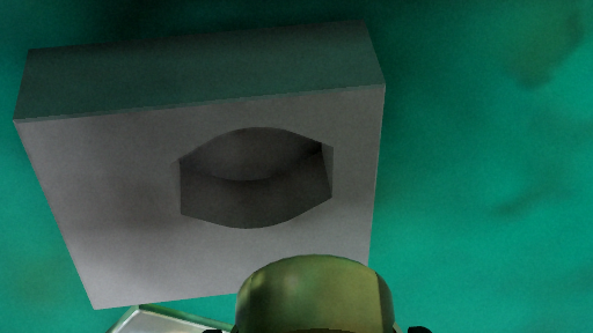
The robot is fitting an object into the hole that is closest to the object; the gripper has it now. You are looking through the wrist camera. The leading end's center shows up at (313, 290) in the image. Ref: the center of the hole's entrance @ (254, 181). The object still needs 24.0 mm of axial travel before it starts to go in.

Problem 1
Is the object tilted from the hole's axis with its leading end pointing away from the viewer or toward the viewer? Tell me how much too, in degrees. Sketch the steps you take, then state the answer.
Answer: If it were straight, the object would be seen about 57° from end-on
It's seen about 58° from end-on
Its back end leans 58 - 57 = 1° away from the viewer, so its leading end points toward the viewer
Answer: toward, 1°
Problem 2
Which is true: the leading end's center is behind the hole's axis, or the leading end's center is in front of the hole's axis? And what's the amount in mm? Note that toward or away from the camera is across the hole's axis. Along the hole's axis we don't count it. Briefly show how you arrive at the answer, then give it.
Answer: Leading end at (313, 290), hole at (254, 181)
Gap along the axis ≈ 24.0 mm
Pushed straight in, it lands at (295, 187)
Its miss has a component of 11.4 px away from the viewer
Scale that way ≈ 3.45 px/mm
Offset = 11.4 / 3.45 = 3.3 mm
Answer: behind, 3.3 mm
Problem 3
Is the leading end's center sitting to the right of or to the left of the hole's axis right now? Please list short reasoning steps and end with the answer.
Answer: Leading end at (313, 290), hole at (254, 181)
Gap along the axis ≈ 24.0 mm
Pushed straight in, it lands at (295, 187)
Its miss has a component of 39.6 px to the right
Scale that way ≈ 5.17 px/mm
Offset = 39.6 / 5.17 = 7.7 mm
Answer: right
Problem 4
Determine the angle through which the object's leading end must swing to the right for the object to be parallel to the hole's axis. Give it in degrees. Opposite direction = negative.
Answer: -7
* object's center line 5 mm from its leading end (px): (314, 316)
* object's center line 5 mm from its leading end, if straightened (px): (317, 315)
